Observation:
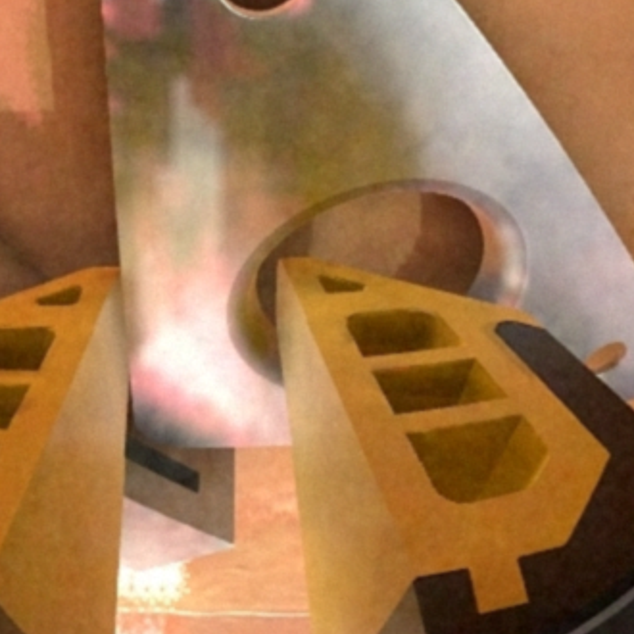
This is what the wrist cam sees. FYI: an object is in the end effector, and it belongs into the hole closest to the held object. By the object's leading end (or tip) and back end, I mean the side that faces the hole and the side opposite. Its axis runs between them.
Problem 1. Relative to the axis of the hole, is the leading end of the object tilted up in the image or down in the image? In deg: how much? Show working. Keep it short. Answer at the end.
Leading end at (151, 436)
50 mm back along its center line: (395, 292)
If it were straight, that would be at (405, 312)
The difference has a component of 22.0 px up in the image
At about 6.96 px/mm, that's 22.0 / 6.96 = 3.2 mm
Its back end leans asin(3.2 / 50) = 4° that way, so its leading end points down in the image
So: 4° down
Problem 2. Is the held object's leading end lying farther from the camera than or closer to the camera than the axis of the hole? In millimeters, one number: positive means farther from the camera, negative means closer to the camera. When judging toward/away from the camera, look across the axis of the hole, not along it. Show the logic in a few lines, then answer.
Leading end at (151, 436), hole at (127, 446)
Gap along the axis ≈ 1.1 mm
Pushed straight in, it lands at (146, 437)
Its miss has a component of 21.3 px farther from the camera
Scale that way ≈ 3.82 px/mm
Offset = 21.3 / 3.82 = 5.6 mm
So: 5.6
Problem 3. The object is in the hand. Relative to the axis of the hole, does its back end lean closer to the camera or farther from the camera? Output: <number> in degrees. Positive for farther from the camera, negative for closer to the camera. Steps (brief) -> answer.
Leading end at (151, 436)
50 mm back along its center line: (395, 292)
If it were straight, that would be at (405, 312)
The difference has a component of 0.9 px farther from the camera
At about 2.05 px/mm, that's 0.9 / 2.05 = 0.4 mm
Its back end leans asin(0.4 / 50) = 0° that way
So: 0
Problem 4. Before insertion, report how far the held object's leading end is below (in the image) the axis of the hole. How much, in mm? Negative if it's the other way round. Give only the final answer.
-0.1
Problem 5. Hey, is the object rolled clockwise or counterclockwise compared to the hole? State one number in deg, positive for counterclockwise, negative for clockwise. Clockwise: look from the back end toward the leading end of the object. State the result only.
0
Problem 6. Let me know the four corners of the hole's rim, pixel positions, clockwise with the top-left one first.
(47, 387), (199, 473), (198, 494), (42, 411)
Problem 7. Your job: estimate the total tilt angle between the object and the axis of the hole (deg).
4
